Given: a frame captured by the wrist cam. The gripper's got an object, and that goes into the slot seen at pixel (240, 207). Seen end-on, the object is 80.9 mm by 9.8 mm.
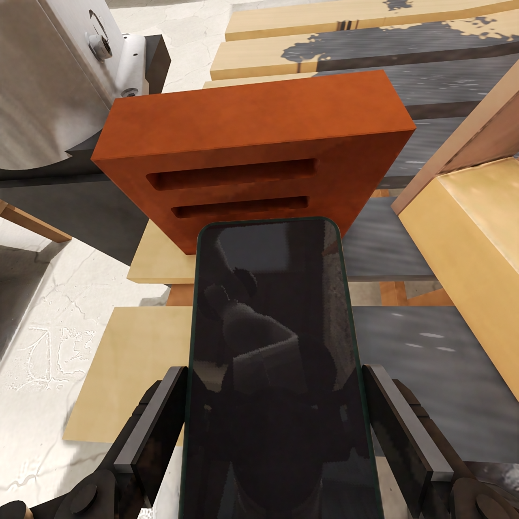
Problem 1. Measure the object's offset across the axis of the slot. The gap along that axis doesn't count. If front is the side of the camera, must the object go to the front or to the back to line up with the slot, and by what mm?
To the front, 2.7 mm.
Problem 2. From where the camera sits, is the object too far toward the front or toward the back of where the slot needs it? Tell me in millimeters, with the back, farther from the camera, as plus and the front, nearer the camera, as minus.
+2.7 mm
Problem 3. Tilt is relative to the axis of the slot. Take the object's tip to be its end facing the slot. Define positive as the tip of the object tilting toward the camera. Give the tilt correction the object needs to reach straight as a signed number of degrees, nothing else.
-7
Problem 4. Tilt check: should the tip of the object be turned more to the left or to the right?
left
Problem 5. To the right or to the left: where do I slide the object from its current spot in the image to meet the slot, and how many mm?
To the left, 15.4 mm
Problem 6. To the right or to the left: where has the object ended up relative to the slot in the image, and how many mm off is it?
To the right, 15.4 mm
